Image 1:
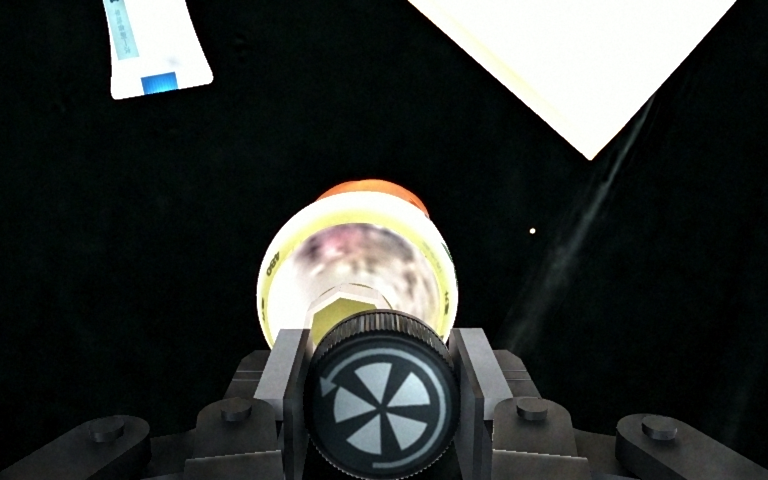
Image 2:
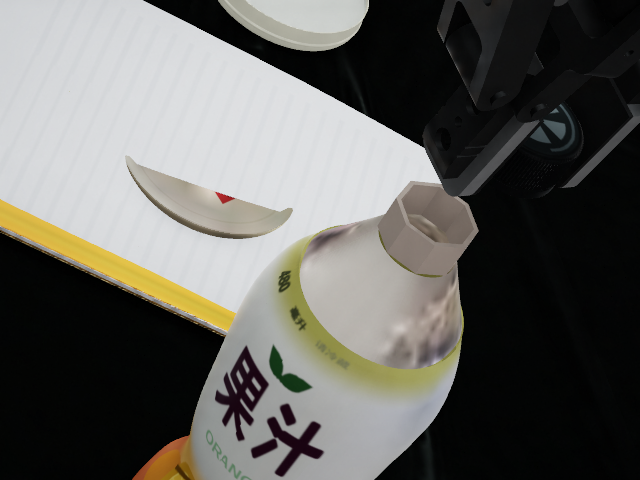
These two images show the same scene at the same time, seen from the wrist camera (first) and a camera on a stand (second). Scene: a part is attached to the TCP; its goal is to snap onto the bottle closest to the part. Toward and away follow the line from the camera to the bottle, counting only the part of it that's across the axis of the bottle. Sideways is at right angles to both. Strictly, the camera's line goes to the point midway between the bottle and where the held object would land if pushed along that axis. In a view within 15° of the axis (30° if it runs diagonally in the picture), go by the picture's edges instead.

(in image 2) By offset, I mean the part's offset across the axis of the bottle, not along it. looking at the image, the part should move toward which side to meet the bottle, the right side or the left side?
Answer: the left side
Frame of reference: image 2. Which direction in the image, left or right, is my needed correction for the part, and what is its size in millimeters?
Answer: Left, 6 mm
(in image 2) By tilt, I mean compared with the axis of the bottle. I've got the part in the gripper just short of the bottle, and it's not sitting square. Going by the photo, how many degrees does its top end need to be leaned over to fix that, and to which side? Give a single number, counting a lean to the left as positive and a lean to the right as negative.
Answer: 2°
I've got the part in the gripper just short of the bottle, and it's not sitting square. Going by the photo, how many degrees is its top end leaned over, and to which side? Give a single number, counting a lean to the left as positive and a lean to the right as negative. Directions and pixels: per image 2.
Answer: -2°
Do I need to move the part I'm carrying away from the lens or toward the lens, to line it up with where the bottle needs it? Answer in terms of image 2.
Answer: I need to move it toward the lens.
